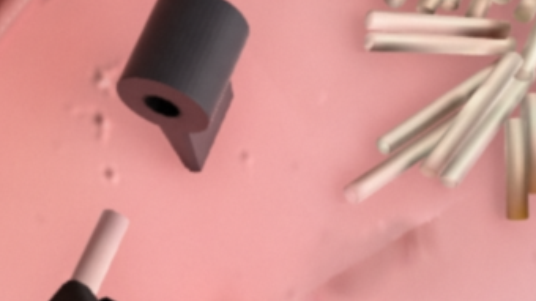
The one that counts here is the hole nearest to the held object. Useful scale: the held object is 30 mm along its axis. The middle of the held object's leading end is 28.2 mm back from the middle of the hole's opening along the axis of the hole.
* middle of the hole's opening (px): x=162, y=106
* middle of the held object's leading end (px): x=116, y=214
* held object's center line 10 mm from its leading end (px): x=91, y=267
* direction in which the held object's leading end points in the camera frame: [0.42, -0.89, 0.18]
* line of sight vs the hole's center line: 66.5°
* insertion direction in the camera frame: [0.41, -0.88, 0.25]
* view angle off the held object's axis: 78.8°
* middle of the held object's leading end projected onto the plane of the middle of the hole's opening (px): x=180, y=76
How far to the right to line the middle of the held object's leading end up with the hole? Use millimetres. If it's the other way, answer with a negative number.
-1
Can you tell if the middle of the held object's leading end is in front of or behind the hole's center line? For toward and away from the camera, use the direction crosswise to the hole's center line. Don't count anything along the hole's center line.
in front
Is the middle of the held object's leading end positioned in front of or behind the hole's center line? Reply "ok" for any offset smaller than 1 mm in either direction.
in front
